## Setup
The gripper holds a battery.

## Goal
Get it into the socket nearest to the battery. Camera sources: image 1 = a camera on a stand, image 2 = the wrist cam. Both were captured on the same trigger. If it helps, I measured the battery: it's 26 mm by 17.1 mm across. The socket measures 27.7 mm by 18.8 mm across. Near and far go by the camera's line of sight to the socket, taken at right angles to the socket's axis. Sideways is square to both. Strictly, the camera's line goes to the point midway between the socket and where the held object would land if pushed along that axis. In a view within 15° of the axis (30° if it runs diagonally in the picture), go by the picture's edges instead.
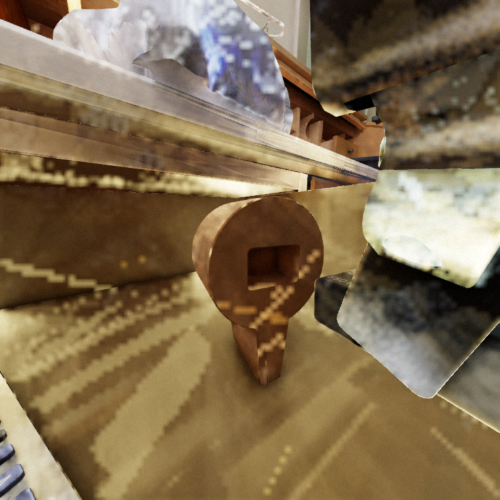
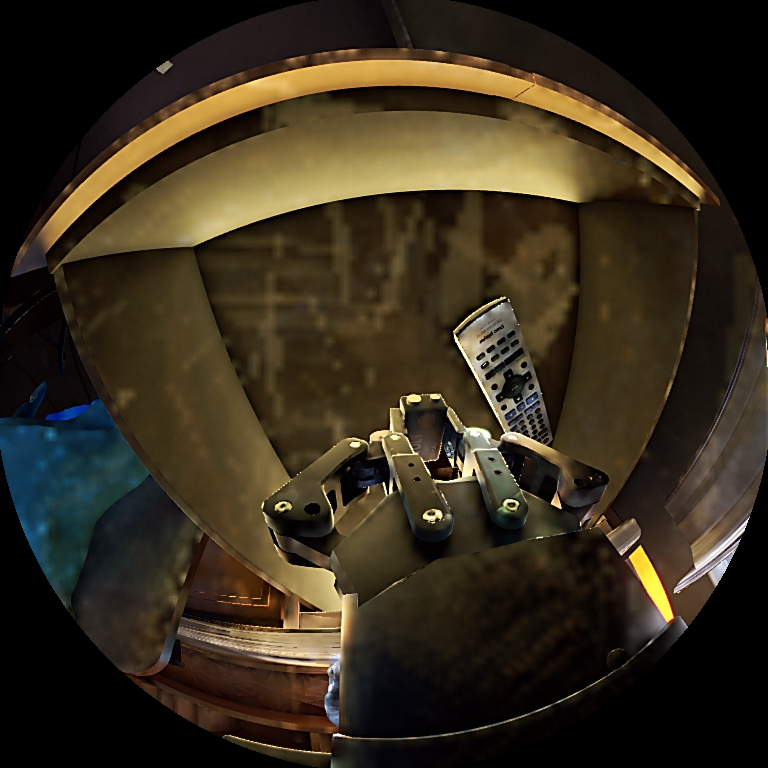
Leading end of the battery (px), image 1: (335, 292)
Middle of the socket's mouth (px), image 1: (275, 266)
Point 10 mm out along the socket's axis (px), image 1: (289, 272)
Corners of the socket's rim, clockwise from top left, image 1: (247, 248), (300, 243), (298, 281), (247, 291)
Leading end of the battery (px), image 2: (417, 454)
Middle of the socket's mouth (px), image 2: (439, 477)
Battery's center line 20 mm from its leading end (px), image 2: (420, 433)
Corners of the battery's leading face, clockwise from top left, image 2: (397, 448), (431, 444), (438, 460), (401, 465)
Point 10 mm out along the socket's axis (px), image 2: (442, 468)
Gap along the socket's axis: 19 mm
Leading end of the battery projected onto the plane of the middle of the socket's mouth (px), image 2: (414, 472)
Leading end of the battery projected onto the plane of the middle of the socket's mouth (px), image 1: (303, 277)
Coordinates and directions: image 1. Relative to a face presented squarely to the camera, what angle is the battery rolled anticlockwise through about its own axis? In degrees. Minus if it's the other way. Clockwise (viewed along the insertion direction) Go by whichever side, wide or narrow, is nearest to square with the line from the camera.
26
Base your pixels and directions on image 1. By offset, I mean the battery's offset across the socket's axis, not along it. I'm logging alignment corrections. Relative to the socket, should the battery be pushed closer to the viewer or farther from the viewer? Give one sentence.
It should be pushed closer to the viewer.
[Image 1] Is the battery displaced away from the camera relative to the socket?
Yes
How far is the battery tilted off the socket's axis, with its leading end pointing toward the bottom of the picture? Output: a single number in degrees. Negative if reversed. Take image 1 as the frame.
3
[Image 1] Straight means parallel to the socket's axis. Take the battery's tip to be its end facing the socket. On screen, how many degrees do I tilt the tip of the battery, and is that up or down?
3°, up
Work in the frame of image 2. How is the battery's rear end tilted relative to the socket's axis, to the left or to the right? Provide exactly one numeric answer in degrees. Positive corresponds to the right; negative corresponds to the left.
0
